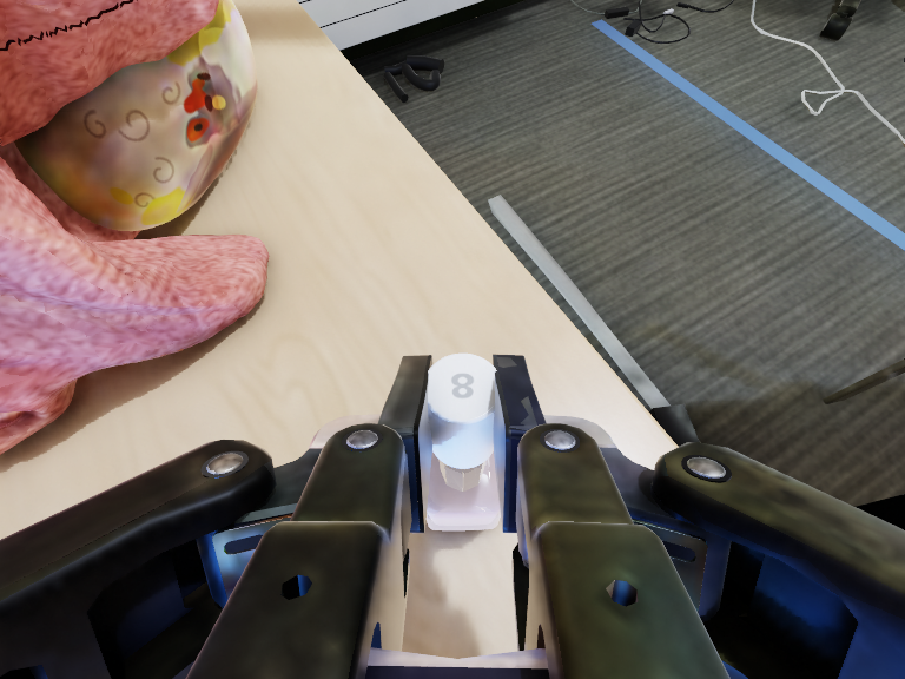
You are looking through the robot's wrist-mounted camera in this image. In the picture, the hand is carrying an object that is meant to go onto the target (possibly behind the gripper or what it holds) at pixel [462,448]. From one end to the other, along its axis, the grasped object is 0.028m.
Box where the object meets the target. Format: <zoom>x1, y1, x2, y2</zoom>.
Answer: <zoom>400, 360, 570, 530</zoom>
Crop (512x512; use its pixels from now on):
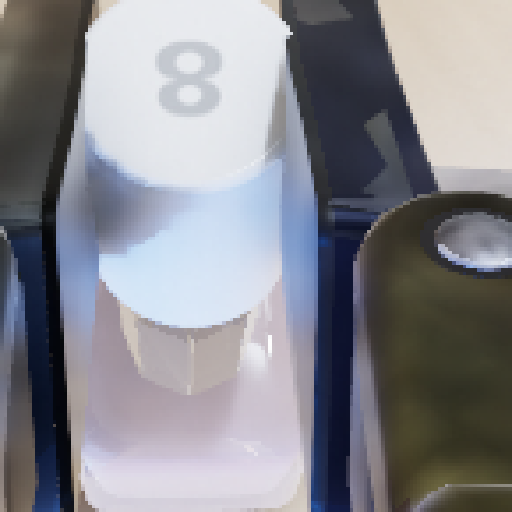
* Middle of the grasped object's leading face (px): [190, 228]
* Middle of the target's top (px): [190, 266]
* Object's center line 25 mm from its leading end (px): [189, 95]
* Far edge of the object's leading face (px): [191, 136]
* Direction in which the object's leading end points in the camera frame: [0.02, 0.56, 0.83]
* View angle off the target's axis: 15°
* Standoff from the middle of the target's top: 4.1 mm
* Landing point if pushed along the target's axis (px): [190, 241]

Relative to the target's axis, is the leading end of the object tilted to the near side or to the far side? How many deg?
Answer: Near side, 5°

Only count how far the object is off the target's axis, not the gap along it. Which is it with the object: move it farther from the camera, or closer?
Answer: Move it closer to the camera, 2.2 mm.
